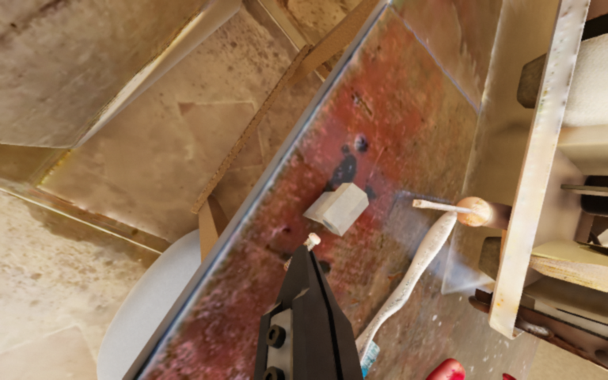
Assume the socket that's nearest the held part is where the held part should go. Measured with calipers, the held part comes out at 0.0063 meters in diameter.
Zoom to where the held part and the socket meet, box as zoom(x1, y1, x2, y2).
zoom(260, 190, 360, 290)
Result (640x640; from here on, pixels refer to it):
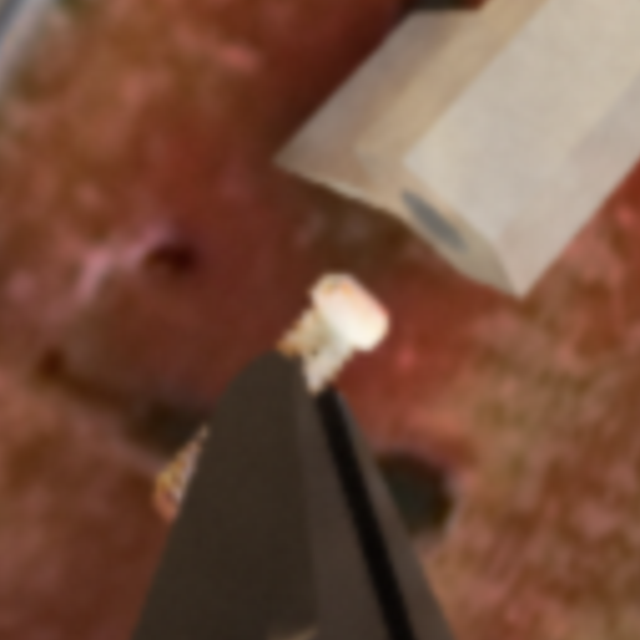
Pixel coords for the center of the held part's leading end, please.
x=365, y=292
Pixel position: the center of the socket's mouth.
x=434, y=221
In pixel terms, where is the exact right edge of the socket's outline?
x=468, y=253
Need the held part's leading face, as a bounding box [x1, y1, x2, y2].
[336, 264, 395, 321]
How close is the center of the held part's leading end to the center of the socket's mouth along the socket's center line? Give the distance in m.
0.0074 m
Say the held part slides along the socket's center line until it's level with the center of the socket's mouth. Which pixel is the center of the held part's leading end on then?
x=426, y=224
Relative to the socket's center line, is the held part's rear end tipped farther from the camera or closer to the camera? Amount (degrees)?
16° farther
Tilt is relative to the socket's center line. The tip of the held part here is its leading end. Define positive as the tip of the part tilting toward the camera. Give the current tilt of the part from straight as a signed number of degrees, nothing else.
16
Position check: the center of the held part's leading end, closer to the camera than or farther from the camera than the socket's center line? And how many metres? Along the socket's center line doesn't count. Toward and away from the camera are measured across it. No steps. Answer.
0.0025 m farther
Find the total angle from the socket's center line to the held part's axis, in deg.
16
